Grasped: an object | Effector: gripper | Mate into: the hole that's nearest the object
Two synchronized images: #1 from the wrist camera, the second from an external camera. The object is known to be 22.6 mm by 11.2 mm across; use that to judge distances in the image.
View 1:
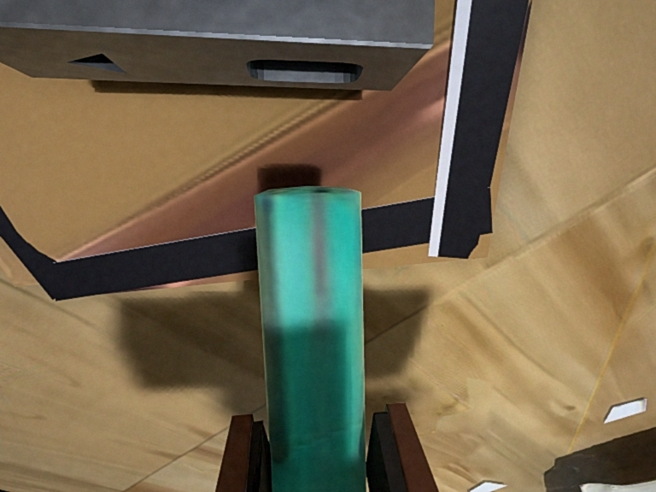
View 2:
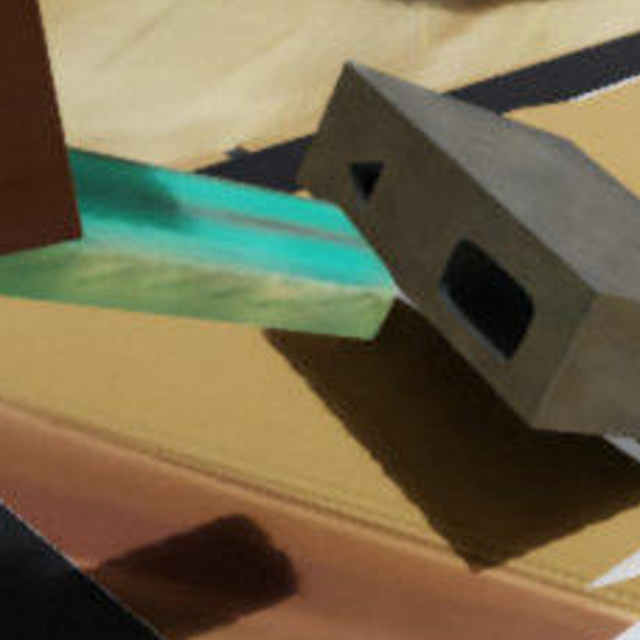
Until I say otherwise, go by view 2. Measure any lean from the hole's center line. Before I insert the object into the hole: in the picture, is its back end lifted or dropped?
Dropped
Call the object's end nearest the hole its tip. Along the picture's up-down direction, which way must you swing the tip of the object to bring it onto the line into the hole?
Downward
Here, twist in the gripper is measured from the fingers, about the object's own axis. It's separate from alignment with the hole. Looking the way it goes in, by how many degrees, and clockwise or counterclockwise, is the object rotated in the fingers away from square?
It's rotated 8° clockwise away from square.
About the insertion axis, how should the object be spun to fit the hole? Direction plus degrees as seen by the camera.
CCW 7°
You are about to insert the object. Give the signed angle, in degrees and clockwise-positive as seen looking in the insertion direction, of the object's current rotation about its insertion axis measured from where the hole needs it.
+7°
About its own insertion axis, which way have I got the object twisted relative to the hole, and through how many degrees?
Clockwise, through 7 degrees.
